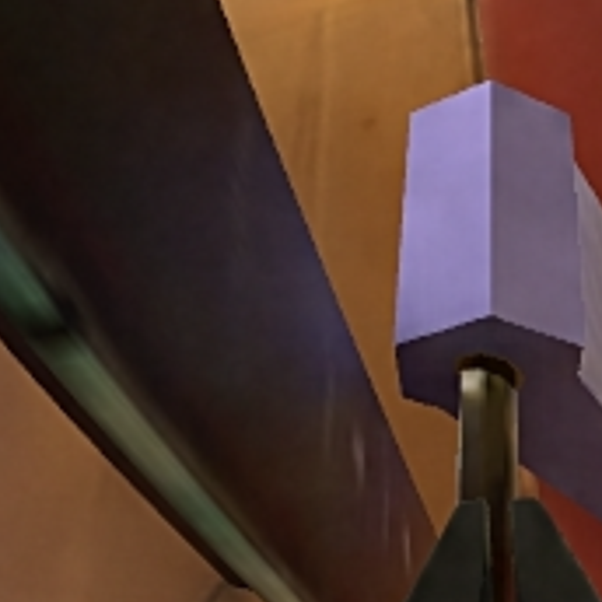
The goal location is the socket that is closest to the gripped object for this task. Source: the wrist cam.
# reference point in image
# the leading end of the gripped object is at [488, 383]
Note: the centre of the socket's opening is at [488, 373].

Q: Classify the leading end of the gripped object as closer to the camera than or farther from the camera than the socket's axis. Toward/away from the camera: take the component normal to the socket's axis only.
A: Closer

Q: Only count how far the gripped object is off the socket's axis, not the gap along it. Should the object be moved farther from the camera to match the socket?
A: Yes
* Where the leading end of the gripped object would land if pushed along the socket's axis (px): [488, 365]
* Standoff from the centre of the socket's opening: 3 mm

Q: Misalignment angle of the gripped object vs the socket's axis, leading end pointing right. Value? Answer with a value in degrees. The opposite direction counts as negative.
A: 0

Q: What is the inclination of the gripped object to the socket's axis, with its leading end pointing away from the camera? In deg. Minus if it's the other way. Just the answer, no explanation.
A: 2
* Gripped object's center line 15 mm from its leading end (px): [488, 486]
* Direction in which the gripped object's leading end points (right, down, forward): [0.00, -0.80, 0.60]
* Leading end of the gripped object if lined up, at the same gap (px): [488, 391]
